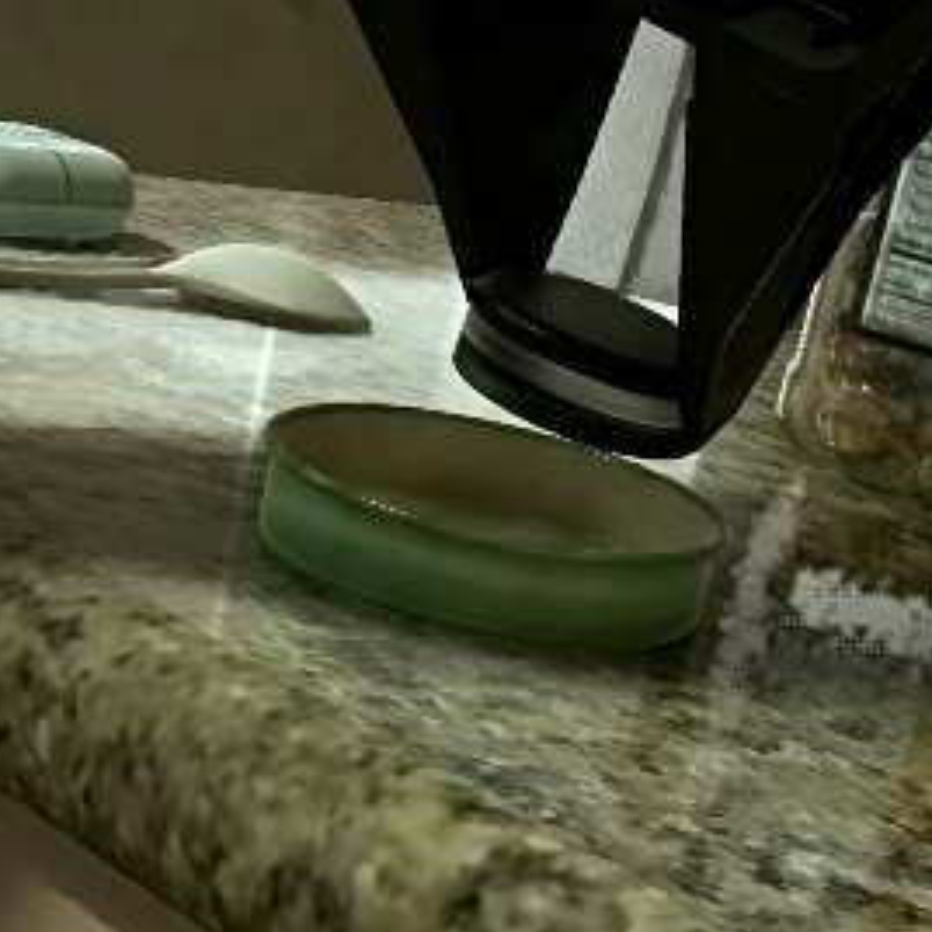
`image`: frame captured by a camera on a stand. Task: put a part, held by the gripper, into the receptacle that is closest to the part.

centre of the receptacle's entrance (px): [503, 473]
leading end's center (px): [574, 402]
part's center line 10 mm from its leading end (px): [596, 344]
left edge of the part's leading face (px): [451, 356]
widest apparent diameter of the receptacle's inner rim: 453 px
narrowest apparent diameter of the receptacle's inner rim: 104 px
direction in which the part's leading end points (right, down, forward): [-0.37, 0.86, 0.36]
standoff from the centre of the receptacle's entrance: 12.5 mm
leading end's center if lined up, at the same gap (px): [520, 396]
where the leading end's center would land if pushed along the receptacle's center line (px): [556, 478]
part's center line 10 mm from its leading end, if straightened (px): [588, 340]

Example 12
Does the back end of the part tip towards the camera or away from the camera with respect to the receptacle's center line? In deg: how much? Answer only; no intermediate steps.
towards, 4.9 degrees

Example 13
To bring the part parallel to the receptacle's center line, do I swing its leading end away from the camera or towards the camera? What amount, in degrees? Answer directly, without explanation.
towards, 4.9 degrees

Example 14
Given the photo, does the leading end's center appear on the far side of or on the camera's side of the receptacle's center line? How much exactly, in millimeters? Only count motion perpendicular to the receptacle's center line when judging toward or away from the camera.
Can't tell exactly from this view: somewhere between 0.0 mm and 10.0 mm to the far side. I'd look again from closer, or from another side.
